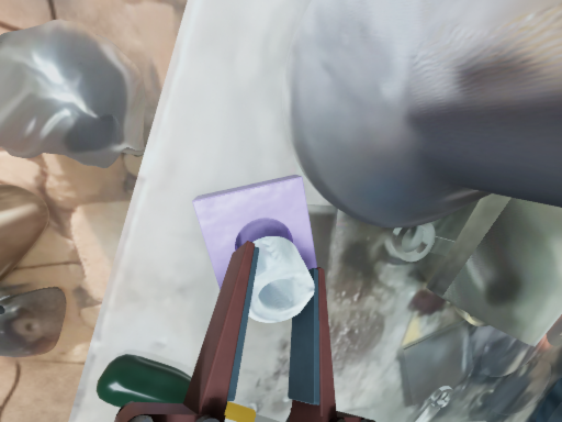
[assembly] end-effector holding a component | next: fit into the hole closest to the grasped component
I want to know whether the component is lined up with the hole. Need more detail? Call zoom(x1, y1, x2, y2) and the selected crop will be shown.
zoom(210, 200, 330, 320)
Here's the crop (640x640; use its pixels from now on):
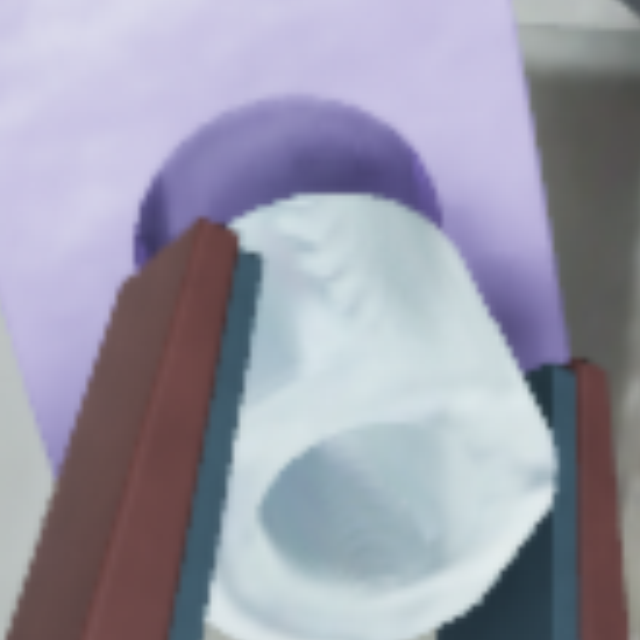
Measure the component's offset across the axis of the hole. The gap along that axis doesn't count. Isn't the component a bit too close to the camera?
No
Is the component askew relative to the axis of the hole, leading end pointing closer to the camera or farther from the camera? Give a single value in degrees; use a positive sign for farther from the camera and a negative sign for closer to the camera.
-11
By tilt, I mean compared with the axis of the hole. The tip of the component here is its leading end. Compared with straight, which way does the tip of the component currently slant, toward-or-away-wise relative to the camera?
Toward the camera
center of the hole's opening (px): (292, 246)
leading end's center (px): (317, 334)
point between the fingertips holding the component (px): (367, 341)
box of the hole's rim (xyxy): [134, 95, 443, 387]
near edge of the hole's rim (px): (251, 101)
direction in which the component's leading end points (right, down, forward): [-0.23, -0.41, 0.88]
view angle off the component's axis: 39°
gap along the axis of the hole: 17.7 mm
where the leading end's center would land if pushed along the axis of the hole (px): (299, 271)
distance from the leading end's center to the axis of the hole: 3.7 mm
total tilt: 11°
